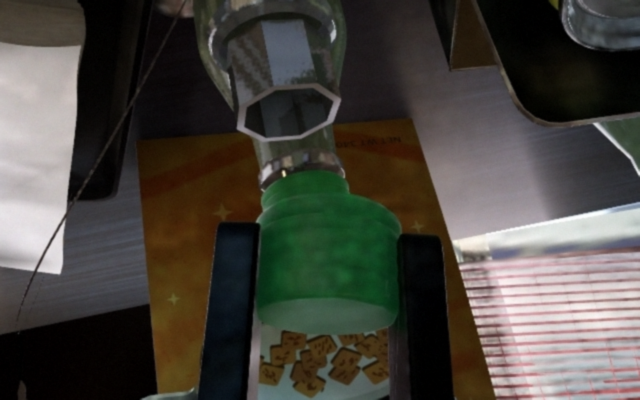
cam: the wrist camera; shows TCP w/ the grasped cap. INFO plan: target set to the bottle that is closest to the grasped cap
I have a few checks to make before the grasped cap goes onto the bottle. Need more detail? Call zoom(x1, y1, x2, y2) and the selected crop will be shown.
zoom(120, 0, 500, 380)
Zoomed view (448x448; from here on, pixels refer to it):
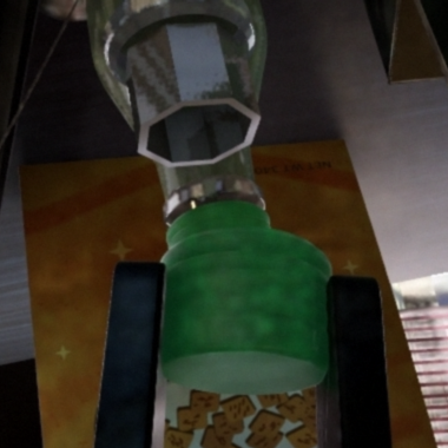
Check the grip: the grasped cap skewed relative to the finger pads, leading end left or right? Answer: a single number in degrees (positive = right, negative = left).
0
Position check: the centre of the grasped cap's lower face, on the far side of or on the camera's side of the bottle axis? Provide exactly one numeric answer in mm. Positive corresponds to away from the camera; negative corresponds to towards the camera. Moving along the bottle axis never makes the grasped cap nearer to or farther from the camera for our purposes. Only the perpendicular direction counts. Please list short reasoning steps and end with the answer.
Leading end at (245, 259), bottle at (198, 134)
Gap along the axis ≈ 21.4 mm
Pushed straight on, it lands at (219, 139)
Its miss has a component of 9.4 px away from the camera
Scale that way ≈ 3.2 px/mm
Offset = 9.4 / 3.2 = 2.9 mm
=> 2.9
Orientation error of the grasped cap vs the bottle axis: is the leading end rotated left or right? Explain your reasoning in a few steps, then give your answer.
Leading end at (245, 259)
10 mm back along its center line: (244, 321)
If it were straight, that would be at (259, 320)
The difference has a component of 14.6 px left
At about 6.79 px/mm, that's 14.6 / 6.79 = 2.2 mm
Its rear end leans asin(2.2 / 10) = 13° that way, so its leading end points right
=> right
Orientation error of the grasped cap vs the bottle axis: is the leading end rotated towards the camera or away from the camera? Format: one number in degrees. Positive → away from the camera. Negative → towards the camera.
3
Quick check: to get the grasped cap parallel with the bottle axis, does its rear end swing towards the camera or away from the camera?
away
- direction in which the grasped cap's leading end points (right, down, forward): [0.03, -0.90, 0.43]
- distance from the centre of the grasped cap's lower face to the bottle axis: 4.3 mm
